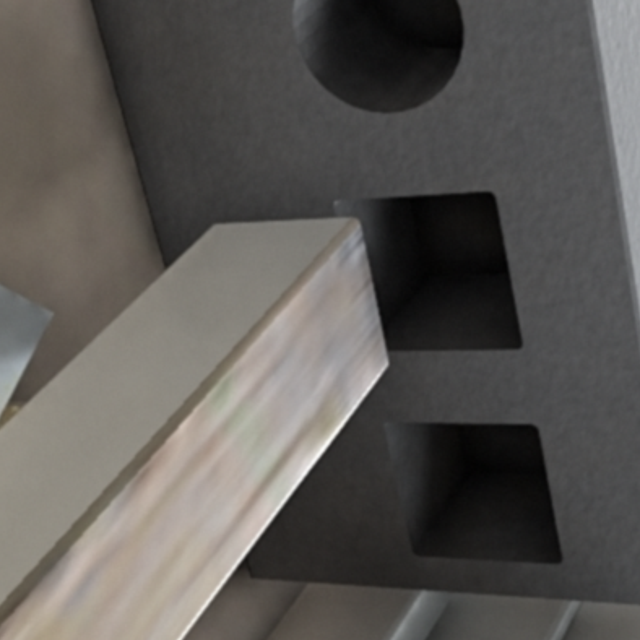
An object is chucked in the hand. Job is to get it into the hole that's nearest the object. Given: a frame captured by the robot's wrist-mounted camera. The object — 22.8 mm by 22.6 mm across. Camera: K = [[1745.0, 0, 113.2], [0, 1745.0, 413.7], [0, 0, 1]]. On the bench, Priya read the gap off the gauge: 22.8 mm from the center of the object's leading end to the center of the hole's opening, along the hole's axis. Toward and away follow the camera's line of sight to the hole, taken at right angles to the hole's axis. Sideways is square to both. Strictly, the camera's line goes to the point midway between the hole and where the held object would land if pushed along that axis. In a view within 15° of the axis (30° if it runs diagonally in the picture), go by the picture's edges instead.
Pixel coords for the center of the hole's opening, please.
[427, 274]

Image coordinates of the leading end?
[299, 295]

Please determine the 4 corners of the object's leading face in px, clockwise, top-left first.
[210, 224], [359, 216], [389, 368], [245, 368]

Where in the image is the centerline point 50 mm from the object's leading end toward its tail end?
[136, 478]

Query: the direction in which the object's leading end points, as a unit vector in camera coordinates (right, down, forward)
[0.47, -0.48, 0.74]

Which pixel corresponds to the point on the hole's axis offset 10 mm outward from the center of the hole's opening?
[403, 305]

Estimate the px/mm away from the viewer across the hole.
5.7

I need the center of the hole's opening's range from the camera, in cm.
26.4 cm

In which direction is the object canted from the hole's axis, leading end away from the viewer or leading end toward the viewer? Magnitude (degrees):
away, 1.2 degrees
